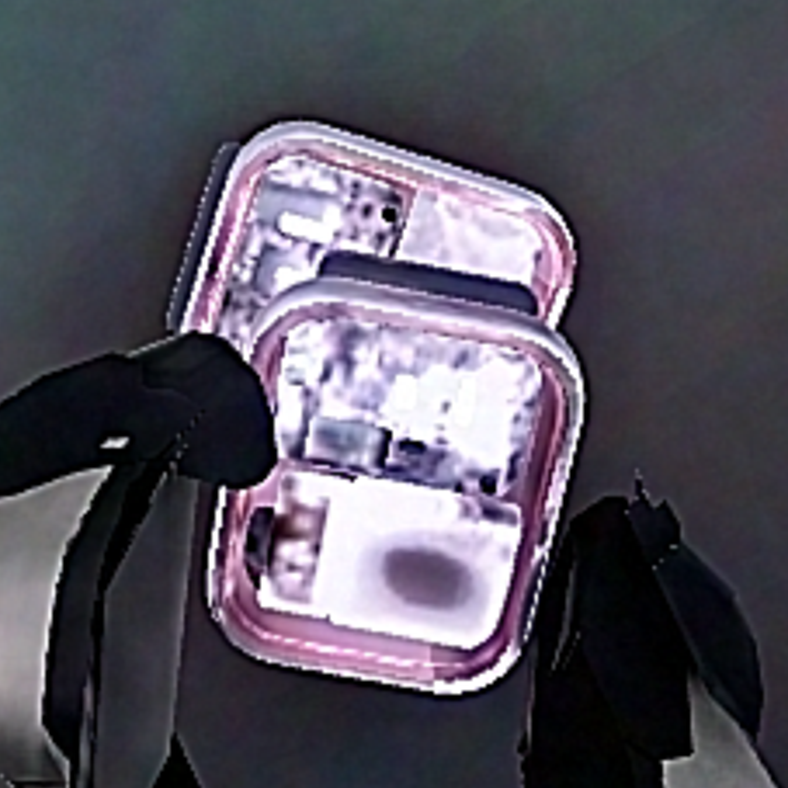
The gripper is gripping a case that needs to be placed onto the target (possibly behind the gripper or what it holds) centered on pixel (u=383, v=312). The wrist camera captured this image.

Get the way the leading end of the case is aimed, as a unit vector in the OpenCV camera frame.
[0.02, -0.21, 0.98]
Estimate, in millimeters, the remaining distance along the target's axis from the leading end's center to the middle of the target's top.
4.0 mm
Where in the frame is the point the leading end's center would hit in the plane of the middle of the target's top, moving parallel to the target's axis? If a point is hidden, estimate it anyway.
[386, 438]
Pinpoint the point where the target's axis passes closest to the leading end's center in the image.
[387, 322]
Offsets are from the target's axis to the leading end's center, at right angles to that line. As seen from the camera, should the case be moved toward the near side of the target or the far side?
near
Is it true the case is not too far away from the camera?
No
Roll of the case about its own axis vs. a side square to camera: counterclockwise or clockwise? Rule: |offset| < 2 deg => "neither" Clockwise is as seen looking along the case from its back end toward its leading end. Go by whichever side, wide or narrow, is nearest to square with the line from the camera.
Clockwise
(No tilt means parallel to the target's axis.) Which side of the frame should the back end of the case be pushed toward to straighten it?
Right
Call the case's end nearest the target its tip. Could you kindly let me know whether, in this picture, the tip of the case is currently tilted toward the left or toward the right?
The tip is tilted toward the right.
